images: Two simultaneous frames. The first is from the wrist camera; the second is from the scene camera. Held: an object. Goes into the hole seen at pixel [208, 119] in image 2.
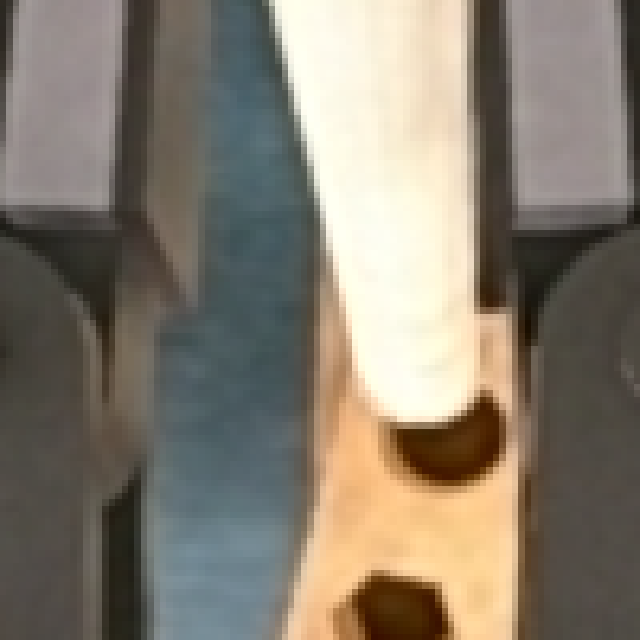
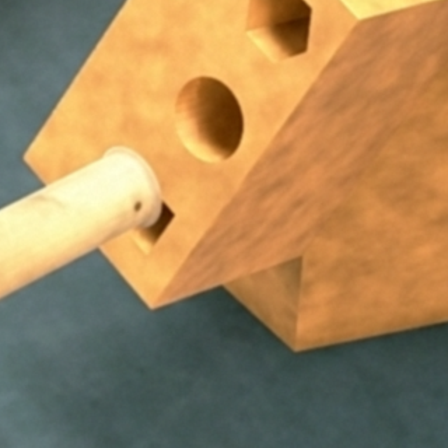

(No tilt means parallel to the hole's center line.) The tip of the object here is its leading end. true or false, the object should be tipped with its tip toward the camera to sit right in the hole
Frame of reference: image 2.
false
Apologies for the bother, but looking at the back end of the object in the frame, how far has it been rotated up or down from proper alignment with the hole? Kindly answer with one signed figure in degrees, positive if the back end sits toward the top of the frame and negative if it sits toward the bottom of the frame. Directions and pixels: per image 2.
-8°
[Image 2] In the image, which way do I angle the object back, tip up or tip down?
Tip down
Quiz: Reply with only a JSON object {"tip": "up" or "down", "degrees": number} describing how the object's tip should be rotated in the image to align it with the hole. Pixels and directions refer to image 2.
{"tip": "down", "degrees": 8}
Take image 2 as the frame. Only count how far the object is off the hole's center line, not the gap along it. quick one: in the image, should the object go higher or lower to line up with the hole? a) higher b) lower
a
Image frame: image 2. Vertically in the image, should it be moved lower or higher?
Higher
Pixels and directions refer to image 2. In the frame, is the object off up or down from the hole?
down
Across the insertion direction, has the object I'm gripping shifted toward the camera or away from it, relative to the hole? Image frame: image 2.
It has shifted away from the camera.
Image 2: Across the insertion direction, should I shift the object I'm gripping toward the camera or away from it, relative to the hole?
I should shift it toward the camera.
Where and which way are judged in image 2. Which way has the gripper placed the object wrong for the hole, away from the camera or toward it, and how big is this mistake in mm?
Away from the camera, 6.2 mm.
